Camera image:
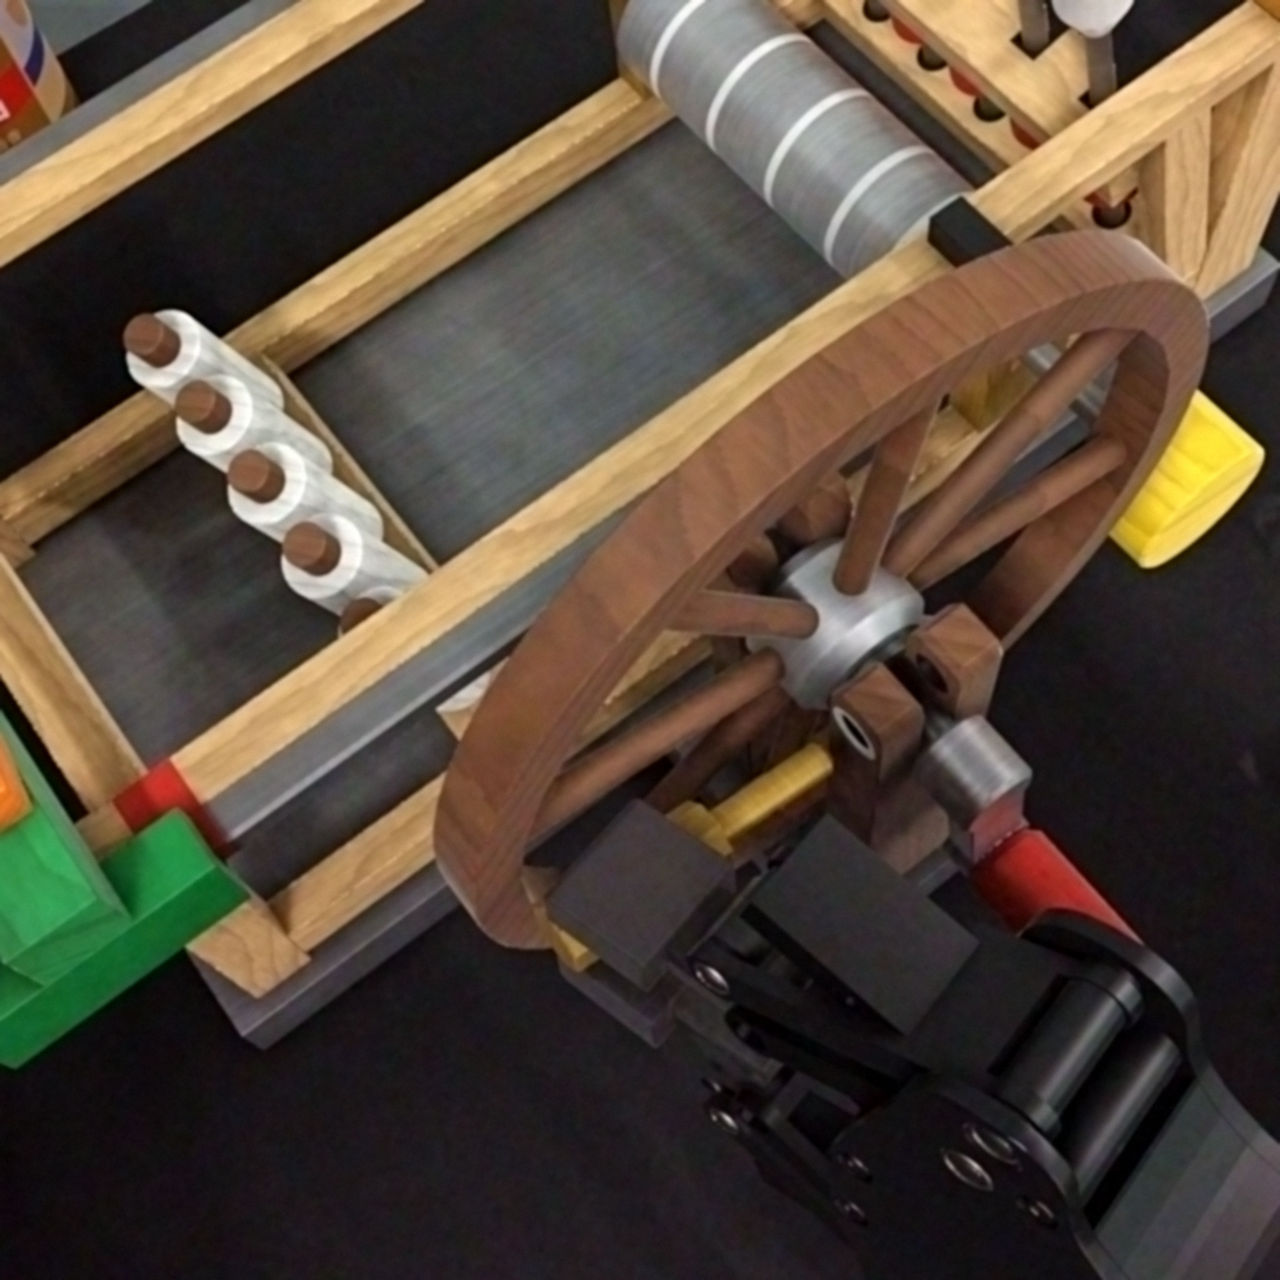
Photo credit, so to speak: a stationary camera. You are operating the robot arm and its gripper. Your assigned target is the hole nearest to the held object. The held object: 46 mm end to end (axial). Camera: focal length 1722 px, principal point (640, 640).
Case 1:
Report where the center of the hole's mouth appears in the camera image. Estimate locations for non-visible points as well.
(854, 732)

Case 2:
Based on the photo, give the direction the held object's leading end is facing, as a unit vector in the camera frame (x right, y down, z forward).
[0.81, -0.51, 0.30]

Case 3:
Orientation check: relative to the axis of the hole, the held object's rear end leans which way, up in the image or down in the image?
Up

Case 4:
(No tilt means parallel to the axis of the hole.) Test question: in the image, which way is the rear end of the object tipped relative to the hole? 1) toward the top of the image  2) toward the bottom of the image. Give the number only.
1

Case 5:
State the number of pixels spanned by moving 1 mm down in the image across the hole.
7.2

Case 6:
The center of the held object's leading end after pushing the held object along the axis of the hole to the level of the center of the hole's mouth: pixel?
(854, 732)

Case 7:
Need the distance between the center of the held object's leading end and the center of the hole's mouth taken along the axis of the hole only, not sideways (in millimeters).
5.1

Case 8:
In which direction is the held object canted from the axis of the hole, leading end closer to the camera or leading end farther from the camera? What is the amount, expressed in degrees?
9° farther

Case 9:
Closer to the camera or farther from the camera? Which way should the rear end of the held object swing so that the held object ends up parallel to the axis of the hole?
Farther

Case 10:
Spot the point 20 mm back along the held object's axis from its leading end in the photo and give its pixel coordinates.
(711, 832)

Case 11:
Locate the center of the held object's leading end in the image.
(826, 755)
